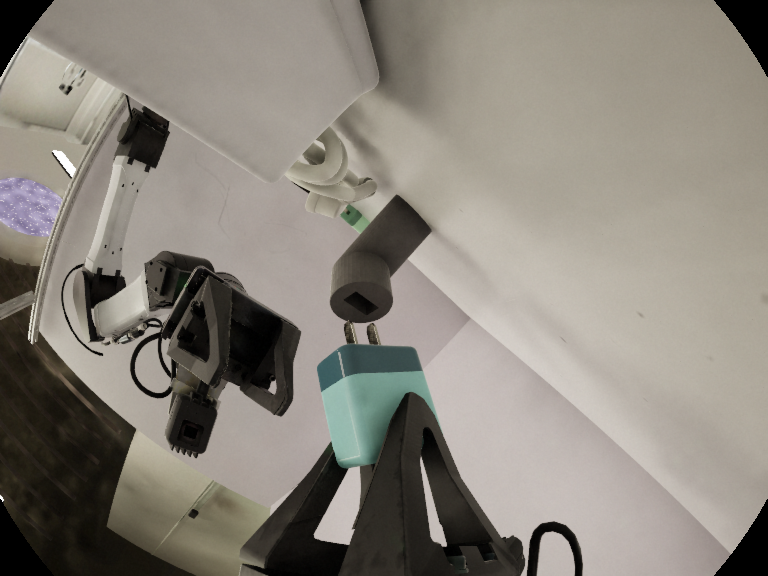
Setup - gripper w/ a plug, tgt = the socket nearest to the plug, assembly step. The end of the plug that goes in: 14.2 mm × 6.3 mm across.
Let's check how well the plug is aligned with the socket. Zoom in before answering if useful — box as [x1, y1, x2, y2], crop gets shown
[290, 270, 470, 450]
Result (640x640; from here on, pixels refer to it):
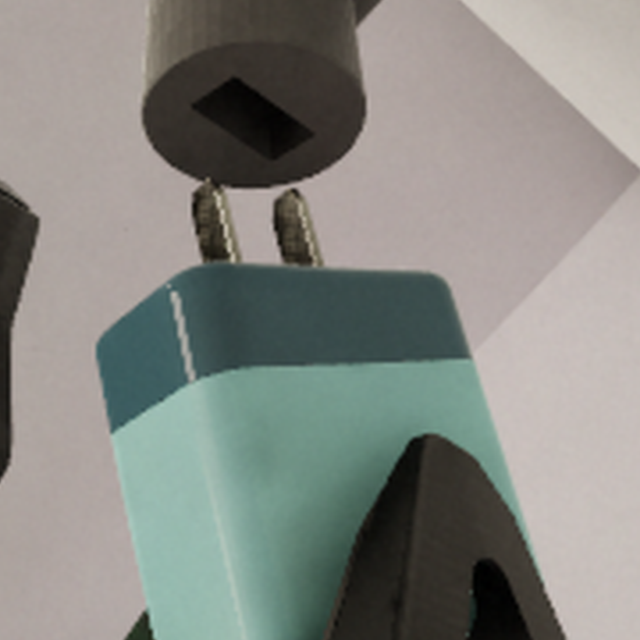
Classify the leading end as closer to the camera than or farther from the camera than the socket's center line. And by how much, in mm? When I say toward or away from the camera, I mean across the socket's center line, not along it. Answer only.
2.5 mm farther
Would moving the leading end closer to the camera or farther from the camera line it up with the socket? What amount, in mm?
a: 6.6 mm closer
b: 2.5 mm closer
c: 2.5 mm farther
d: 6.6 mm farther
b
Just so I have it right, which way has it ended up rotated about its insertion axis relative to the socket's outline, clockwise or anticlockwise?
Anticlockwise
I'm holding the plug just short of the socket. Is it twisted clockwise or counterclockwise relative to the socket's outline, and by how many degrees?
Counterclockwise, 14.3 degrees.
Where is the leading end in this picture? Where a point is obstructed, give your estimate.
(245, 190)
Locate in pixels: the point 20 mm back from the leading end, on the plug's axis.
(281, 334)
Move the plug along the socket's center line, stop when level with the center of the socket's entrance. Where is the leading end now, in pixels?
(244, 133)
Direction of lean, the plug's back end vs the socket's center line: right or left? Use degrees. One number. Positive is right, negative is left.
10.5
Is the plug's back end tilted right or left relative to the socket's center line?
Right
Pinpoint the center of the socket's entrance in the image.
(254, 120)
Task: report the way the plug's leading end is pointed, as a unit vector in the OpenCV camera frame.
[-0.25, -0.83, 0.50]
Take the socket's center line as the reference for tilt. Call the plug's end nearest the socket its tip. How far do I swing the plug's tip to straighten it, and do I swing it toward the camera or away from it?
12.3°, away from the camera
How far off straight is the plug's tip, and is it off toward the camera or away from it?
12.3°, toward the camera
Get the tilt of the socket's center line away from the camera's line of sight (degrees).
48.6
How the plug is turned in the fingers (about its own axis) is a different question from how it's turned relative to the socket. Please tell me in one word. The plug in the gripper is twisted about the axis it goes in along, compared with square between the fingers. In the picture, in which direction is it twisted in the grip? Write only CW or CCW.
CCW
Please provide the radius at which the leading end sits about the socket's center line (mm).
2.8
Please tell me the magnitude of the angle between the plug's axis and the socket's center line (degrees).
16.1
